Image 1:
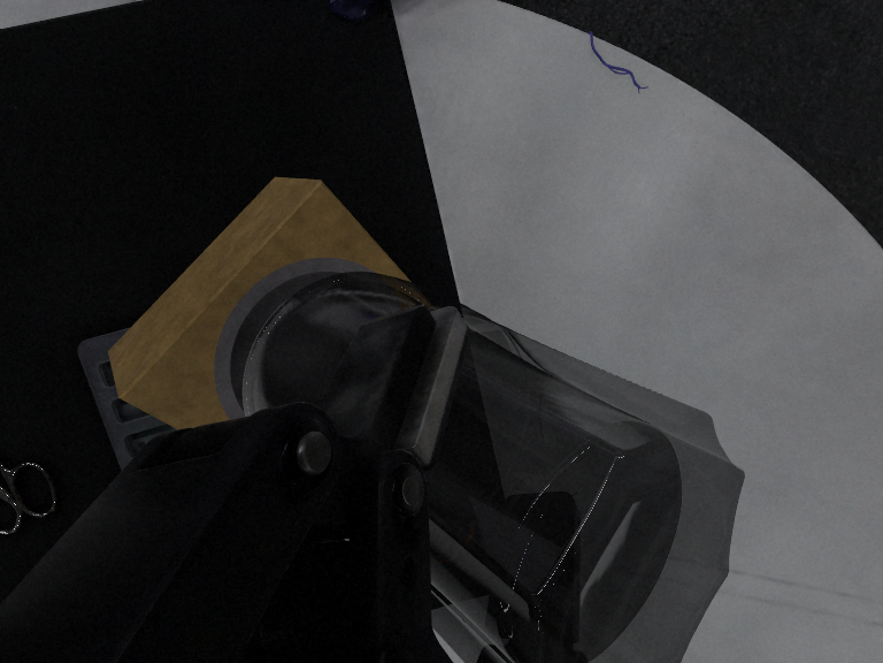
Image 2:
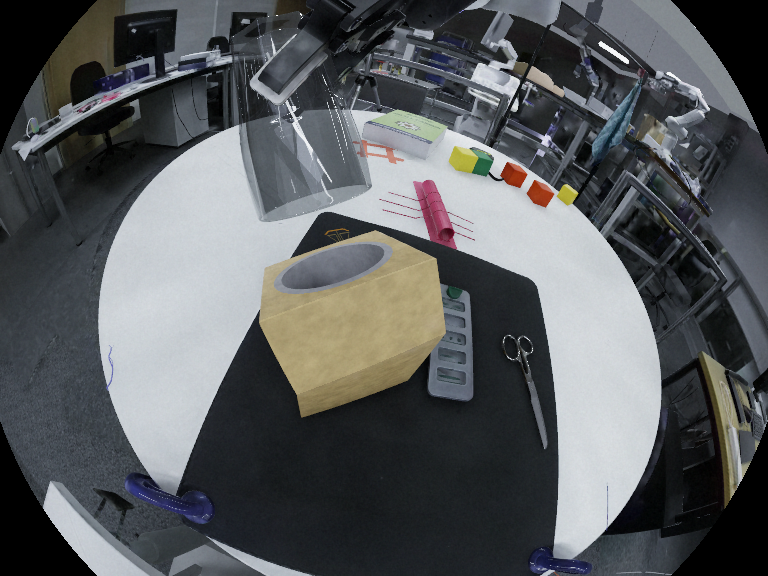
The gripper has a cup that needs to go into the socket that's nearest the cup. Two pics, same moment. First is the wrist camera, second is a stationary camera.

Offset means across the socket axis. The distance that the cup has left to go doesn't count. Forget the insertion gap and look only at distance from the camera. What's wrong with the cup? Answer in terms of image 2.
Too close to the camera.

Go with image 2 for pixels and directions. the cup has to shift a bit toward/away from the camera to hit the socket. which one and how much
away, 12.9 mm

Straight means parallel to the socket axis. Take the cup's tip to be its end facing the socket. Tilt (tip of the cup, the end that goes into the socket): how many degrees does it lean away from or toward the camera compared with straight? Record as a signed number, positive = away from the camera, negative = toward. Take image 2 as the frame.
4°
